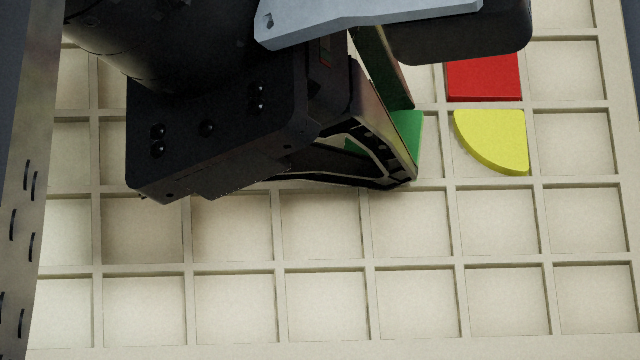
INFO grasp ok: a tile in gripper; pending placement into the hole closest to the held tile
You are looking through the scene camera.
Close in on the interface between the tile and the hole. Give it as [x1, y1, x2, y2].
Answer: [300, 90, 490, 280]
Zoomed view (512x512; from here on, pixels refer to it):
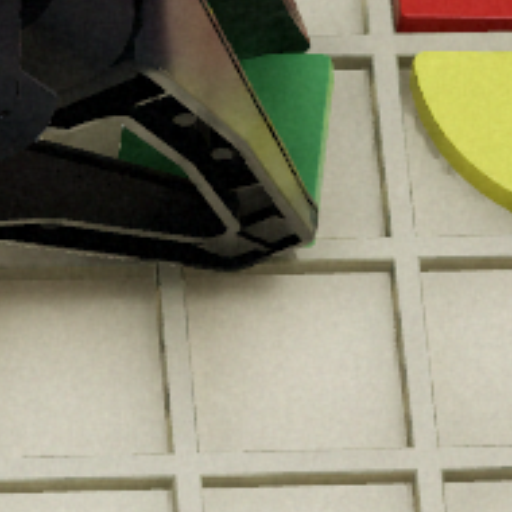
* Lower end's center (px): [225, 156]
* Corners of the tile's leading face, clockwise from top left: [136, 65], [335, 73], [315, 249], [113, 240]
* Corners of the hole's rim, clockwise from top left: [164, 58], [371, 54], [391, 236], [180, 241]
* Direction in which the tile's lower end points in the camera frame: [0.13, 0.48, 0.87]
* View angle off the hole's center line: 31.0°

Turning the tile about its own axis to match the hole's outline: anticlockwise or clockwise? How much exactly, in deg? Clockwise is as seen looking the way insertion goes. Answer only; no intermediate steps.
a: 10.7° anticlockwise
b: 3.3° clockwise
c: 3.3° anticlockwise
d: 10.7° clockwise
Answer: a

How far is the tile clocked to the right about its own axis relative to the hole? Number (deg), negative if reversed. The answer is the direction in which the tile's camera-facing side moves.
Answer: -10.7

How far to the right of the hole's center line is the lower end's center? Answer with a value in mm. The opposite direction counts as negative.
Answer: -6

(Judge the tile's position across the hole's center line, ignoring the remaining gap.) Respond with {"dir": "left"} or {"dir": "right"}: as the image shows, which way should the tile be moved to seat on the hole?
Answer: {"dir": "right"}
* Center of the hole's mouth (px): [276, 147]

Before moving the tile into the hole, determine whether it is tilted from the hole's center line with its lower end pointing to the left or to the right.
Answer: Right
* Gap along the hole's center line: 5 mm
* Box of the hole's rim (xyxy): [164, 54, 391, 241]

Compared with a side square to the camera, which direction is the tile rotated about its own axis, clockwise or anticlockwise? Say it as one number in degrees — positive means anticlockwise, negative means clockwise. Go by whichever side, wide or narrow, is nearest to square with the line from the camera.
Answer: -16.5
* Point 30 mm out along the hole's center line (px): [302, 22]
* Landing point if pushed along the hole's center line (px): [221, 177]

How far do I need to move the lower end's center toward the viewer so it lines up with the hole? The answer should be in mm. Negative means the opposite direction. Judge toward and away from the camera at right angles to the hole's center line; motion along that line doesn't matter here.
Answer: -6
